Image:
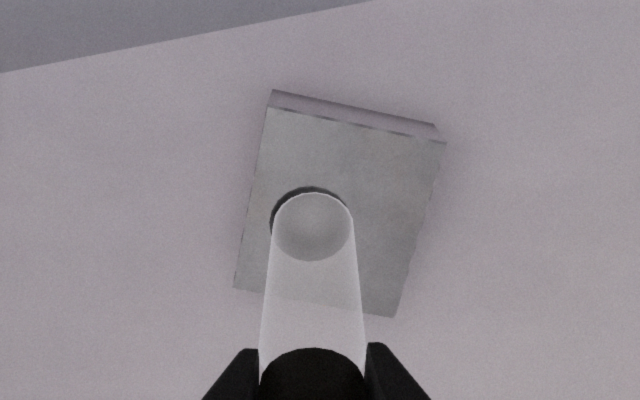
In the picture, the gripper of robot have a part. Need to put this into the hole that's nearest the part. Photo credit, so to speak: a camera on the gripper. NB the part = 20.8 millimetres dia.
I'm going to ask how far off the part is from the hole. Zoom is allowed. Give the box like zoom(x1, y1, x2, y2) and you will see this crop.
zoom(100, 30, 470, 400)
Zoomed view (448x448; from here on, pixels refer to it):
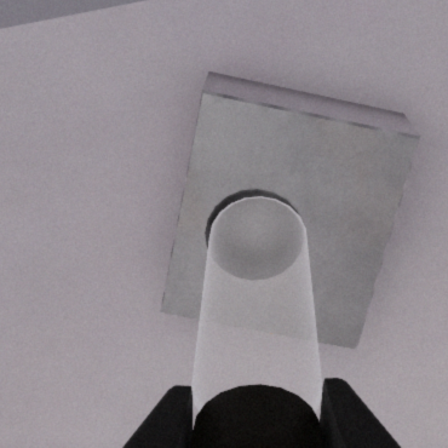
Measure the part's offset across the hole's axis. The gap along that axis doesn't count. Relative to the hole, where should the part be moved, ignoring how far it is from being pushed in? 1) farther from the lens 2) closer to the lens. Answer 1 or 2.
1
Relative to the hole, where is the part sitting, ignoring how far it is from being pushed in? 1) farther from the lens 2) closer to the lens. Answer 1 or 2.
2
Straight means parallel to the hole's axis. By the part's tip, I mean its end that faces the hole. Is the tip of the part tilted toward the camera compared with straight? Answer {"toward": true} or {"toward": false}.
{"toward": true}
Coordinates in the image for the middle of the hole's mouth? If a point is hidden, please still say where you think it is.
(254,235)
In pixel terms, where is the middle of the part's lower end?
(258,236)
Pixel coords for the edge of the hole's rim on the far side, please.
(253,280)
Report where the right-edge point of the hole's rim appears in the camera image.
(304,236)
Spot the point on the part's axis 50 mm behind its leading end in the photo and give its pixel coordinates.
(257,398)
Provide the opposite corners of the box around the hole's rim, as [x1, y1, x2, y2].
[204, 188, 304, 280]
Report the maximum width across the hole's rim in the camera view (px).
99 px
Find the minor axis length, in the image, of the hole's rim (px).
91 px
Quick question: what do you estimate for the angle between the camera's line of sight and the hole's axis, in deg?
23 degrees
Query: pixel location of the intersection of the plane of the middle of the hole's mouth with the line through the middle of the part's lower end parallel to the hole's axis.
(258,232)
